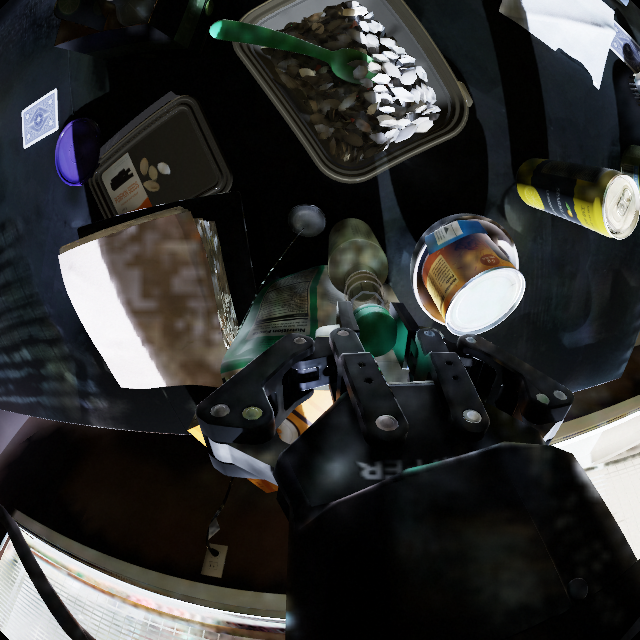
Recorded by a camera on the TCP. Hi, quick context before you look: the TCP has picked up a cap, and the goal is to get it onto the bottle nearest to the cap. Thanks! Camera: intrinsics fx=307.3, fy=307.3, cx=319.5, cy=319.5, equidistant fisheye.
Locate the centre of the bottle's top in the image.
(367, 306)
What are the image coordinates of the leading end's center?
(369, 324)
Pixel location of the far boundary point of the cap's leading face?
(374, 344)
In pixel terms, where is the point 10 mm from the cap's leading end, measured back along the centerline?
(372, 330)
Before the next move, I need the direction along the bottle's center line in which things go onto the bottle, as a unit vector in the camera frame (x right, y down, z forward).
[0.04, -0.49, 0.87]
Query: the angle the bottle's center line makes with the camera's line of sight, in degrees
28
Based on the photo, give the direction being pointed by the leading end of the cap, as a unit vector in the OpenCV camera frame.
[-0.02, -0.30, 0.95]
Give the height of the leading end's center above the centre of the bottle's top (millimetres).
11.6
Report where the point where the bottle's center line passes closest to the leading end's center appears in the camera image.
(369, 316)
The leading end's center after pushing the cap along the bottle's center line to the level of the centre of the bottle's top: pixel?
(367, 315)
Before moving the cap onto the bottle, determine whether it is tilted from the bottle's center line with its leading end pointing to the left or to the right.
left
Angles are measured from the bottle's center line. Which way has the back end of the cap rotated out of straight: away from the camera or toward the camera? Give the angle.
Toward the camera, 10°
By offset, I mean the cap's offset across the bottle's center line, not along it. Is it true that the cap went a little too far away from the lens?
Yes
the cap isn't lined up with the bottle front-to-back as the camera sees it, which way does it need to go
forward, toward the camera
